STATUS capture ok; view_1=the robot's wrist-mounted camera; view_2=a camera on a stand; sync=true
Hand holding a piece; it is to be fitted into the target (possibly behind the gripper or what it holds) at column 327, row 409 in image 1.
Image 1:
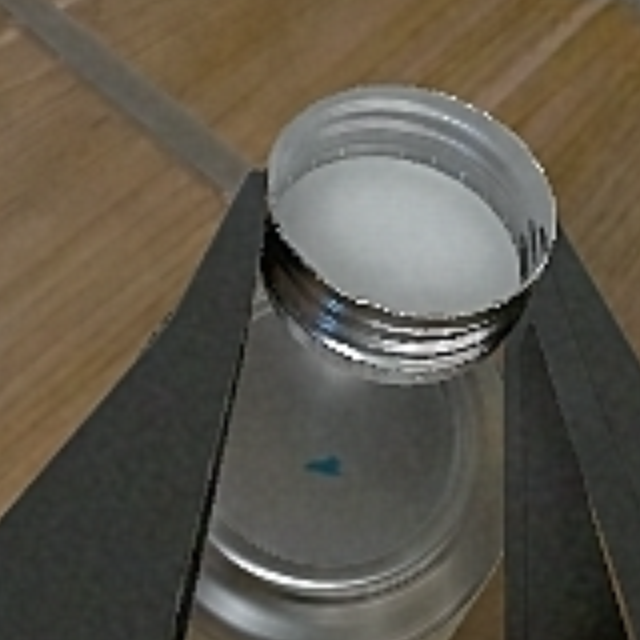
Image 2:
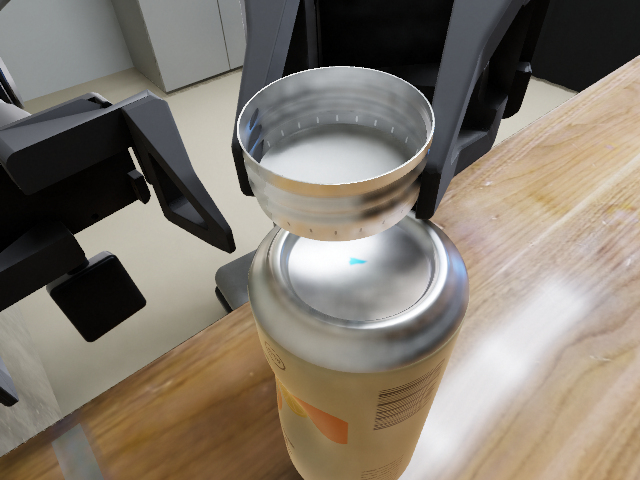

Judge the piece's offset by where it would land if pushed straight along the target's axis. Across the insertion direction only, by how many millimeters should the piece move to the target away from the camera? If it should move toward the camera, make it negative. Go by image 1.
-7.8 mm

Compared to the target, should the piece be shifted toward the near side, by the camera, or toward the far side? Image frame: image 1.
Toward the near side, 7.8 mm.

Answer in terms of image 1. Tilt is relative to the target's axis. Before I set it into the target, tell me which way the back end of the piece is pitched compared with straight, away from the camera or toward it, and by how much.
Away from the camera by 5°

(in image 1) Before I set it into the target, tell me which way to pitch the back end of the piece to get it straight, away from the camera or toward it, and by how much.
Toward the camera by 5°

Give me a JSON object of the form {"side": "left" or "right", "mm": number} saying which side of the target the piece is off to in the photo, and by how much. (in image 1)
{"side": "right", "mm": 3.1}

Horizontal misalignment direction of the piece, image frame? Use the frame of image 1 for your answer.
right
